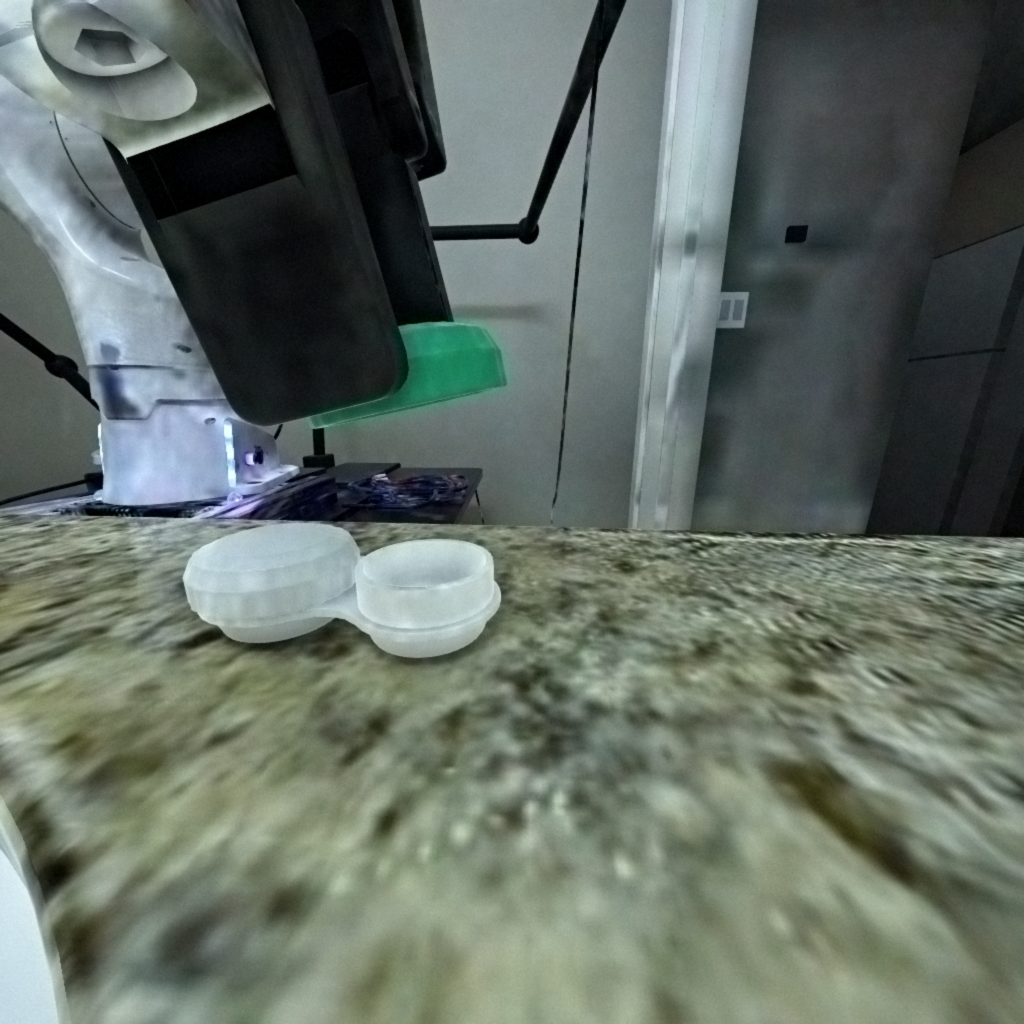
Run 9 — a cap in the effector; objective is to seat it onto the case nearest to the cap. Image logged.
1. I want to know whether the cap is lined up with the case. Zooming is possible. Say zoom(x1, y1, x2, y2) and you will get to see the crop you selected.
zoom(250, 280, 610, 640)
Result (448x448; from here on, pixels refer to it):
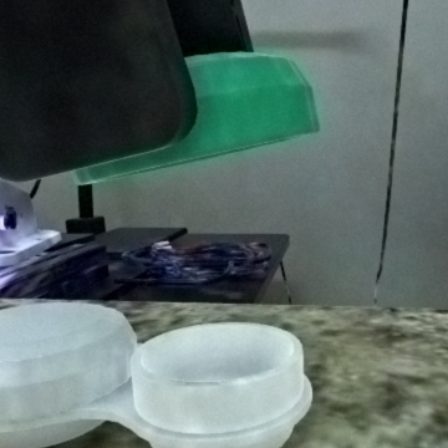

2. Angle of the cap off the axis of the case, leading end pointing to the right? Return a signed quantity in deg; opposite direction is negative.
13

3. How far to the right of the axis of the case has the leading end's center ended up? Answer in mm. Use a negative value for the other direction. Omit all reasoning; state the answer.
-0.6

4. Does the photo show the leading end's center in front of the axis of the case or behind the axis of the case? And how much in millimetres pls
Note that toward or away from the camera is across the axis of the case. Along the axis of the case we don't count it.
6.5 mm in front

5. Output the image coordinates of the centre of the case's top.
(219, 348)

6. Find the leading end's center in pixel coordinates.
(204, 158)

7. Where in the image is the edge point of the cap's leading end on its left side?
(80, 185)

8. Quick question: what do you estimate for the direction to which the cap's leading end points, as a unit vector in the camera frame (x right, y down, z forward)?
[0.21, 0.94, 0.29]

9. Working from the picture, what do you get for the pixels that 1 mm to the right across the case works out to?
6.3

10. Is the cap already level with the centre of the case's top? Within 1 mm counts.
No

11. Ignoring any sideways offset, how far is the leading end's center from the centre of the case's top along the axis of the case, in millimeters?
29.8 mm

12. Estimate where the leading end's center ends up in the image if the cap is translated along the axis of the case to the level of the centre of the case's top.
(216, 365)
